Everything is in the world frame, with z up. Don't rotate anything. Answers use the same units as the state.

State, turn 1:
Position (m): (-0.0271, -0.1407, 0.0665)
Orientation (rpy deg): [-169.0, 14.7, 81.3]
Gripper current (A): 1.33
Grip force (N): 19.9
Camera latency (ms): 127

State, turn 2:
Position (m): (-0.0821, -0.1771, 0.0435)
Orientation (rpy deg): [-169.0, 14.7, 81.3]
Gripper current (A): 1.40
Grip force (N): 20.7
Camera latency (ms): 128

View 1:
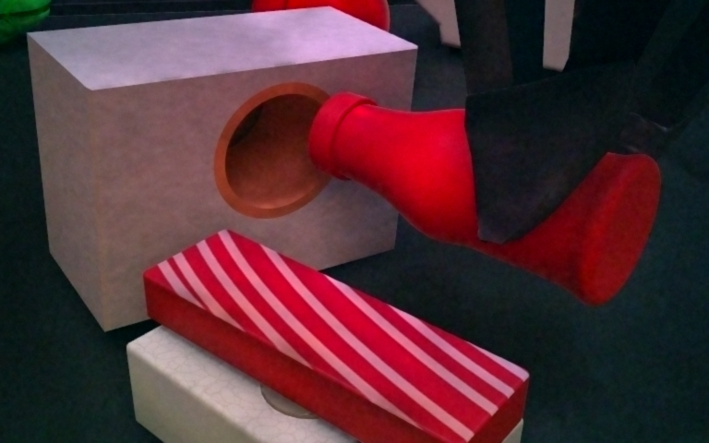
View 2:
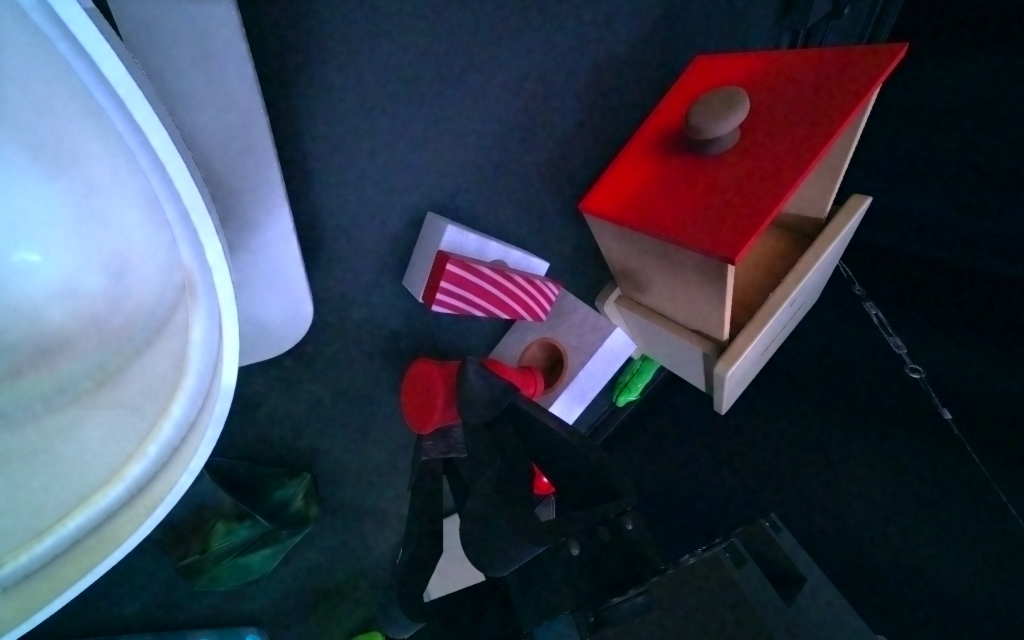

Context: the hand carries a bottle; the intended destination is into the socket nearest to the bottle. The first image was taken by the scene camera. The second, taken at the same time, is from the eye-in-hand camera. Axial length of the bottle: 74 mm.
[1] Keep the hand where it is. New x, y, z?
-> (-0.0821, -0.1771, 0.0435)
